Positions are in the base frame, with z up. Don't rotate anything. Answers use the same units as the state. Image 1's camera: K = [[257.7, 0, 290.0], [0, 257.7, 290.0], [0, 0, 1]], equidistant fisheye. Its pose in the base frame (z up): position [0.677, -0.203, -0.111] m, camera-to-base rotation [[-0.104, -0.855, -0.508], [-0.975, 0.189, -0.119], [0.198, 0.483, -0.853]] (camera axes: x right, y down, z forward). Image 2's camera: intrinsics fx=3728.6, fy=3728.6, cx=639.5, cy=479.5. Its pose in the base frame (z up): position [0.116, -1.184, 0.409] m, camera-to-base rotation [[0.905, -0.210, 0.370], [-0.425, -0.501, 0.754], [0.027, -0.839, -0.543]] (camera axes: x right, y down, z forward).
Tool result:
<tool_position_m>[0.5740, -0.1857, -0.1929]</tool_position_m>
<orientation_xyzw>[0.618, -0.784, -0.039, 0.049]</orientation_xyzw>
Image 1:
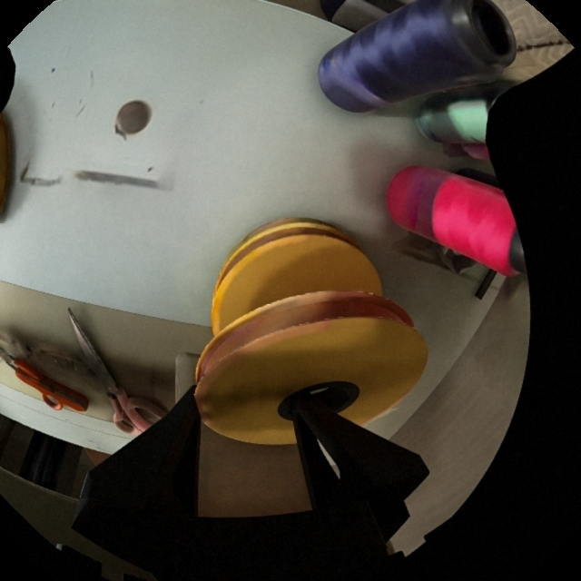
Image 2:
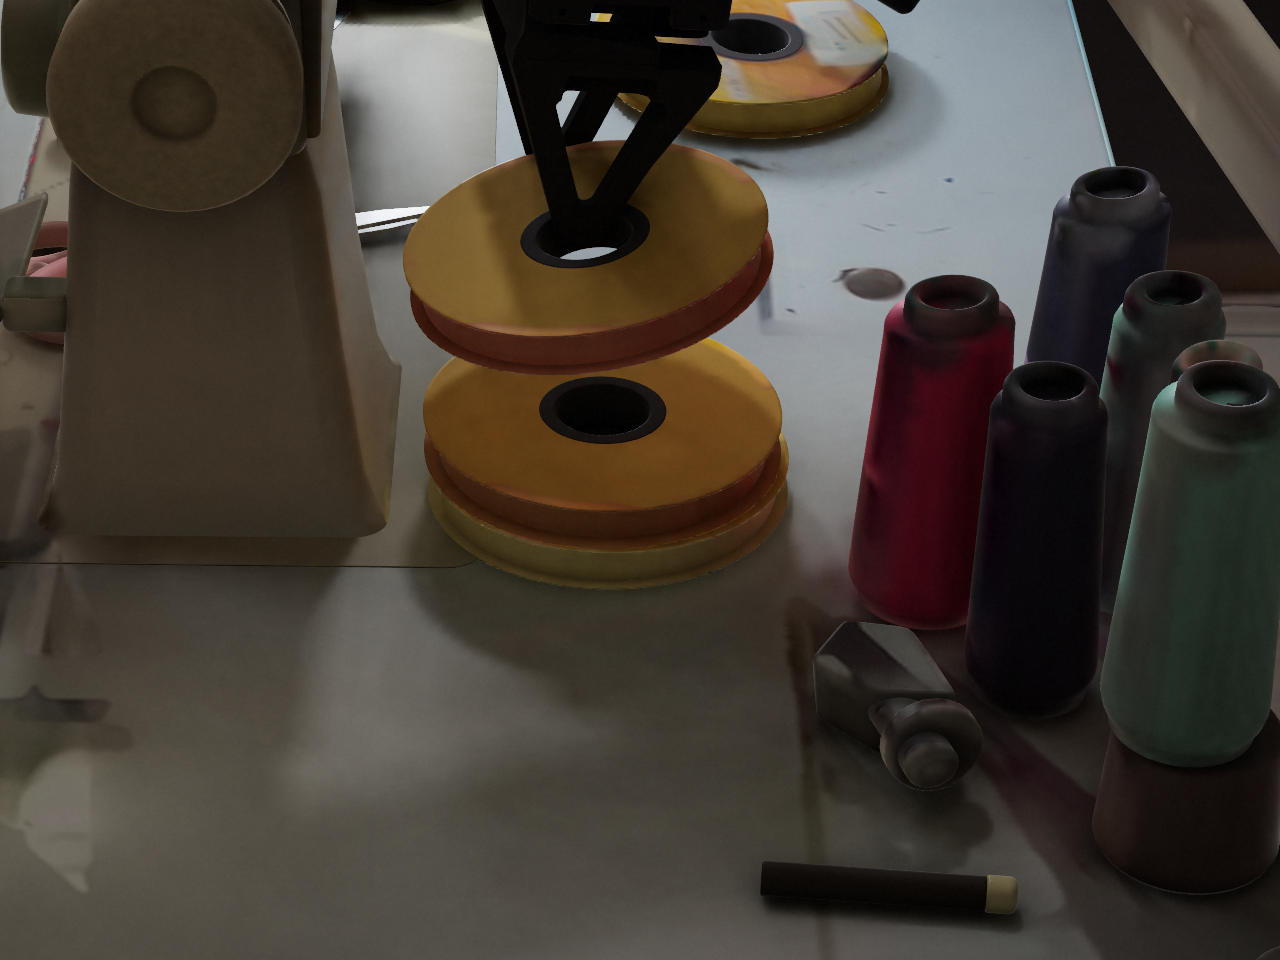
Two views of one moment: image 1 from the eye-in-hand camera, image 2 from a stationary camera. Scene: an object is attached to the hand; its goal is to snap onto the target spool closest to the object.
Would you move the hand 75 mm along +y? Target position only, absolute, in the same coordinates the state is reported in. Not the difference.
[0.5740, -0.1107, -0.1929]

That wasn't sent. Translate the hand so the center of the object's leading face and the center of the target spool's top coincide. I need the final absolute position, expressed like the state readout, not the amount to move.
[0.5761, -0.1921, -0.2421]

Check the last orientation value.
[0.618, -0.784, -0.039, 0.049]
